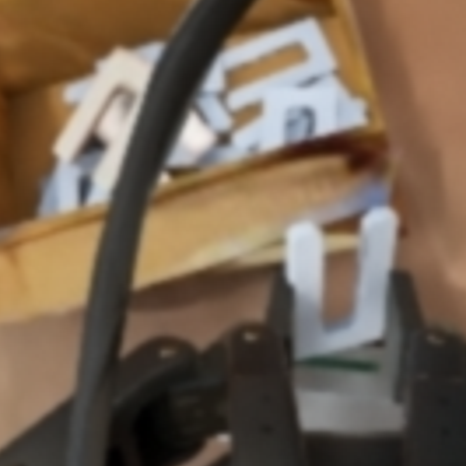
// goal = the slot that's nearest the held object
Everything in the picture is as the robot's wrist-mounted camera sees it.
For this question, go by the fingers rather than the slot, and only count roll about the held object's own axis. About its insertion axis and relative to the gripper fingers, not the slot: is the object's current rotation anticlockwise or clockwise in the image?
anticlockwise
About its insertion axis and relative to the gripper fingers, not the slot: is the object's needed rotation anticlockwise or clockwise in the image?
clockwise
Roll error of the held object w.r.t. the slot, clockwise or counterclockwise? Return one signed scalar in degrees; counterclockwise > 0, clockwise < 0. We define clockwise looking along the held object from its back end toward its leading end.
28
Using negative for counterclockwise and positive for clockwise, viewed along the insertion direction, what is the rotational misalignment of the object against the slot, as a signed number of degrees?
-28°
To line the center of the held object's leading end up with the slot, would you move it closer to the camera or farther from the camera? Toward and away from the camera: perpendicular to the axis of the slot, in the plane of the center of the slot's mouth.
farther
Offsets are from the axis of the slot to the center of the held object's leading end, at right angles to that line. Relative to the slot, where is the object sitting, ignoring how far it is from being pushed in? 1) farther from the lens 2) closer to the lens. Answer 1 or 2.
2
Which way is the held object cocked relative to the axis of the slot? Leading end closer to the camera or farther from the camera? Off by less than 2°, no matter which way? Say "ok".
farther
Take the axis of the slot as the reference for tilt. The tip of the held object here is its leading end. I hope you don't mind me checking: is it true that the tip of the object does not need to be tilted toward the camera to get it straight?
No
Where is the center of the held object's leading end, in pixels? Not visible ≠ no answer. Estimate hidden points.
(336, 345)
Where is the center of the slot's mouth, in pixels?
(323, 362)
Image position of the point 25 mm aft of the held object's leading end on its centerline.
(339, 288)
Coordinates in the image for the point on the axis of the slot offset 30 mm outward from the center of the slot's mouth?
(326, 278)
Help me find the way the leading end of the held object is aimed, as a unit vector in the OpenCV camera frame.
[-0.07, 0.68, 0.73]
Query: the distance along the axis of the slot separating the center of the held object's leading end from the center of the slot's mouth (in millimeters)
10
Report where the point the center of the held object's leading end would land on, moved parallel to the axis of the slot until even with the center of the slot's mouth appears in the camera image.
(334, 372)
